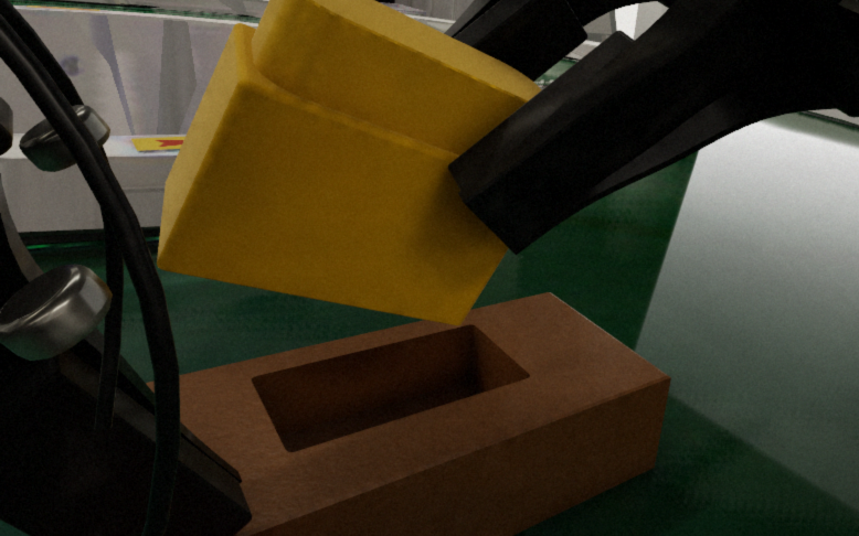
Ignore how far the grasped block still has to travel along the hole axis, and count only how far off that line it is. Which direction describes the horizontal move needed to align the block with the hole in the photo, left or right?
Right
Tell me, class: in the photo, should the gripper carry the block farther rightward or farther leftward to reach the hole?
It should carry it farther rightward.
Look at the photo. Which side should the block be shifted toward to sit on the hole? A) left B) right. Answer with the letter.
B
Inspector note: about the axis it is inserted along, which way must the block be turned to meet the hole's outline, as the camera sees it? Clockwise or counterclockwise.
counterclockwise
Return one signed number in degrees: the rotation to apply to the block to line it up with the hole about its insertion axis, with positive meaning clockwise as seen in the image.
-8.9
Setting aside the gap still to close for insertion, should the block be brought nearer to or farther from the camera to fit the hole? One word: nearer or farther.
farther
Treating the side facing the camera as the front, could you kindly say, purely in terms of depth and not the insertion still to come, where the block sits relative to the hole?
In front of it
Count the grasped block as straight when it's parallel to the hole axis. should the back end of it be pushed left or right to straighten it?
left
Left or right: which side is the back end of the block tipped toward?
Right
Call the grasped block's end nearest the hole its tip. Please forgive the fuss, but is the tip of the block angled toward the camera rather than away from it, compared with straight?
No
